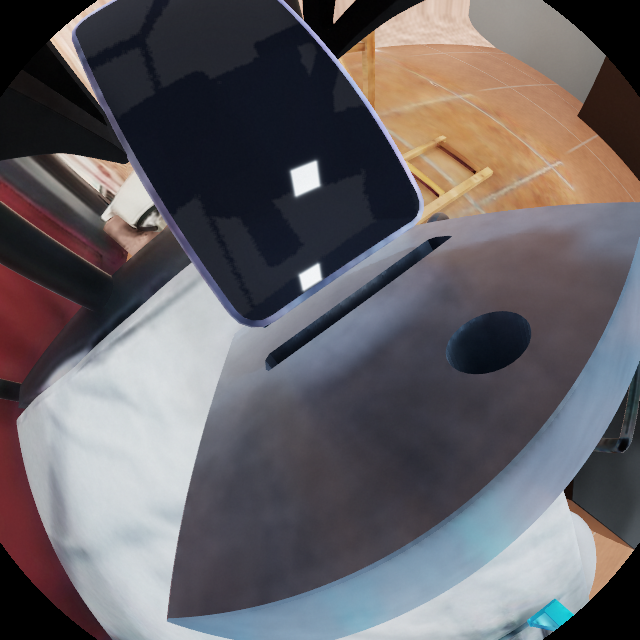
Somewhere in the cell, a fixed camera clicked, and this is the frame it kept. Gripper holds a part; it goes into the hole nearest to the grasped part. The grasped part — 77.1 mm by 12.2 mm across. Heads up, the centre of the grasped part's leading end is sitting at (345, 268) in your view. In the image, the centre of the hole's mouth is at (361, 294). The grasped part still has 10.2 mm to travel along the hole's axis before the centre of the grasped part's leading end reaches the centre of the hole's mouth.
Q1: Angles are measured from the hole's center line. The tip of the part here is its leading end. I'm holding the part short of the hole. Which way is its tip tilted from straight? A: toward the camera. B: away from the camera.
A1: B
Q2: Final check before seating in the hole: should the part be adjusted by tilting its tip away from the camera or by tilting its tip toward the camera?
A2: It should be adjusted by tilting its tip 4° toward the camera.
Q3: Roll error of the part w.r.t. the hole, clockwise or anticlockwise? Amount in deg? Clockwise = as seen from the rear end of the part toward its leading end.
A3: 3 degrees anticlockwise
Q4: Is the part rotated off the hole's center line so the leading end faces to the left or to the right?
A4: left
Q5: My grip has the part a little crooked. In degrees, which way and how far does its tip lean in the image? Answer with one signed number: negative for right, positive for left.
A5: 2°
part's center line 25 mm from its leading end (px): (306, 203)
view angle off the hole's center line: 73 degrees
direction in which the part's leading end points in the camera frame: [0.51, 0.78, 0.36]
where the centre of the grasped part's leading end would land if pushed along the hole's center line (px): (361, 293)
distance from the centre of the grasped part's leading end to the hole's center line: 0.9 mm
